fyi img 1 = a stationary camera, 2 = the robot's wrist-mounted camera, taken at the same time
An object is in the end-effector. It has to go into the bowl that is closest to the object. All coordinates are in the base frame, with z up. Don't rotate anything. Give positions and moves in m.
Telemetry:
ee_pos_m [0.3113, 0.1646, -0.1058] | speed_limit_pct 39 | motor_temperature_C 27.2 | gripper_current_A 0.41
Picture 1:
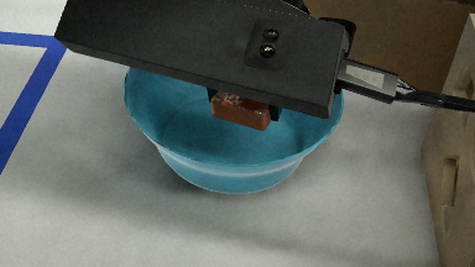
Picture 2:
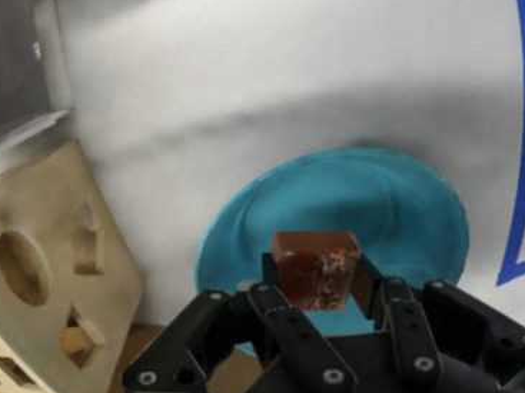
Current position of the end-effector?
[0.3113, 0.1646, -0.1058]

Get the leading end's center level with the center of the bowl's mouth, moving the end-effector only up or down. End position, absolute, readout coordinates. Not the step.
[0.3113, 0.1646, -0.1089]

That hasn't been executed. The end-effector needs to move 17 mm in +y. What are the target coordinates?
[0.3113, 0.1816, -0.1058]

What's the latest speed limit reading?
39%
